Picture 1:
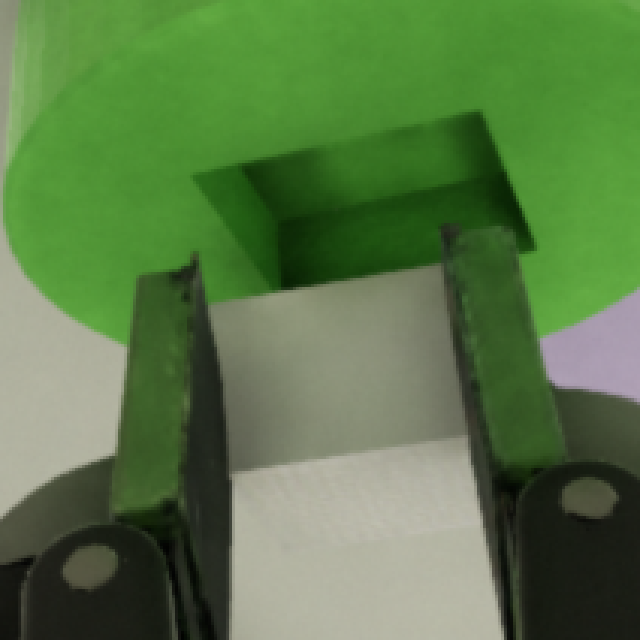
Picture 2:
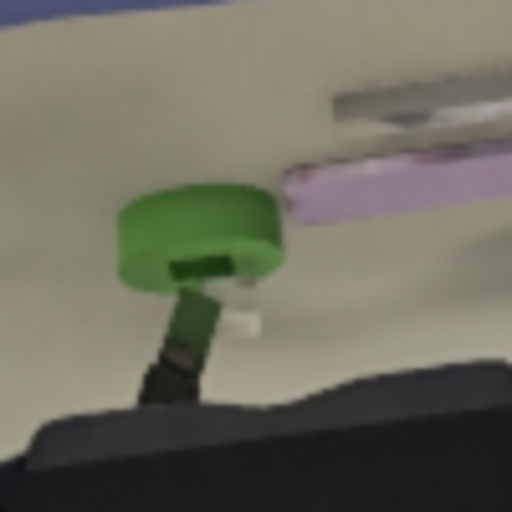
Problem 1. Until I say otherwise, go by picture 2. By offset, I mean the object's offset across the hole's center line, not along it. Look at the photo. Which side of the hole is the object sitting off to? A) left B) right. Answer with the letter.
B
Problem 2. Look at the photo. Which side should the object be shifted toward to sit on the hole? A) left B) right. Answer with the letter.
A
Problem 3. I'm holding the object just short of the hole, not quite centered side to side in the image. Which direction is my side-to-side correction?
Leftward.
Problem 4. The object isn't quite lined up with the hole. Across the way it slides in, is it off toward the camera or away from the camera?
away
